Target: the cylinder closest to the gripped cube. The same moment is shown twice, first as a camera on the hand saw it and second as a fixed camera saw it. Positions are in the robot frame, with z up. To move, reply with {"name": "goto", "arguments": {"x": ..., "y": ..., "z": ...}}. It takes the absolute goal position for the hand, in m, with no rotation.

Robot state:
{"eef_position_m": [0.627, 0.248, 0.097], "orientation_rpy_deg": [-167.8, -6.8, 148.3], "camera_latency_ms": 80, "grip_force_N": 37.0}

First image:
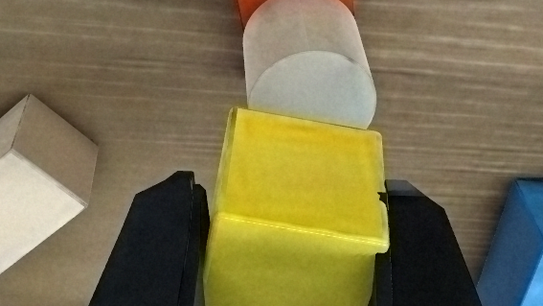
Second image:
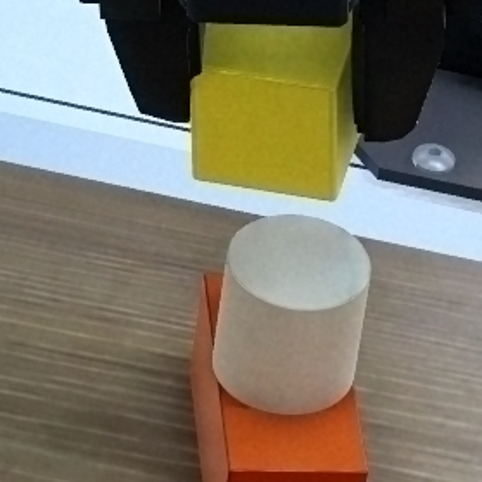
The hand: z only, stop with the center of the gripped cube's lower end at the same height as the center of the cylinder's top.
{"name": "goto", "arguments": {"x": 0.627, "y": 0.248, "z": 0.070}}
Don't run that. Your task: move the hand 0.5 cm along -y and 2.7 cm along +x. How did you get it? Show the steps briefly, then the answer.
Now at [0.627, 0.248, 0.097]
Move by [0.027, -0.005, 0.000]
x: 0.627 + 0.027 = 0.654
y: 0.248 - 0.005 = 0.243
z: 0.097 + 0.000 = 0.097
Final answer: {"name": "goto", "arguments": {"x": 0.654, "y": 0.243, "z": 0.097}}
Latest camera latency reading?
80 ms
